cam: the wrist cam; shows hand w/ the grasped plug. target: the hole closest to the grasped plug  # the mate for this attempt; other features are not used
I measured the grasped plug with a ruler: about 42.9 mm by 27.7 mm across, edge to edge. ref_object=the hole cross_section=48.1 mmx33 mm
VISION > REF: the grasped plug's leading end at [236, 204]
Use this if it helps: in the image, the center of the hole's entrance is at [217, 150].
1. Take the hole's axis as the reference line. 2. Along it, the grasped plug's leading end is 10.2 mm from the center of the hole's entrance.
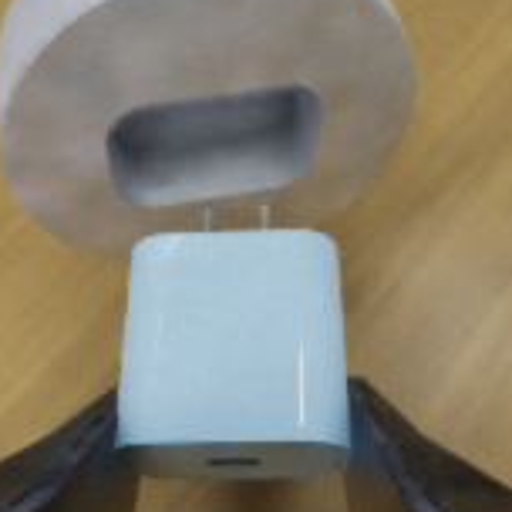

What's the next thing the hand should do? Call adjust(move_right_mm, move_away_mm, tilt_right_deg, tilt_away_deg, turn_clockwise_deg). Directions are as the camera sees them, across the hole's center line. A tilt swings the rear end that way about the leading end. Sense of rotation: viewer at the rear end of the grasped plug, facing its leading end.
adjust(-1.1, -7.7, 13, 0, 6)

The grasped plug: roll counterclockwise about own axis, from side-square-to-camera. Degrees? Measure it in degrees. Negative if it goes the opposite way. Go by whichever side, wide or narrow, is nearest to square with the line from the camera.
5

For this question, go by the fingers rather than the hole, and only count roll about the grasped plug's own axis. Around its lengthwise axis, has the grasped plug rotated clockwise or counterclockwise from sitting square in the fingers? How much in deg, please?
Counterclockwise, 2°
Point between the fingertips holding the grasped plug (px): [236, 370]
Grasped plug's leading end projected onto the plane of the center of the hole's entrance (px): [227, 170]
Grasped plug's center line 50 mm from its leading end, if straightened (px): [293, 408]
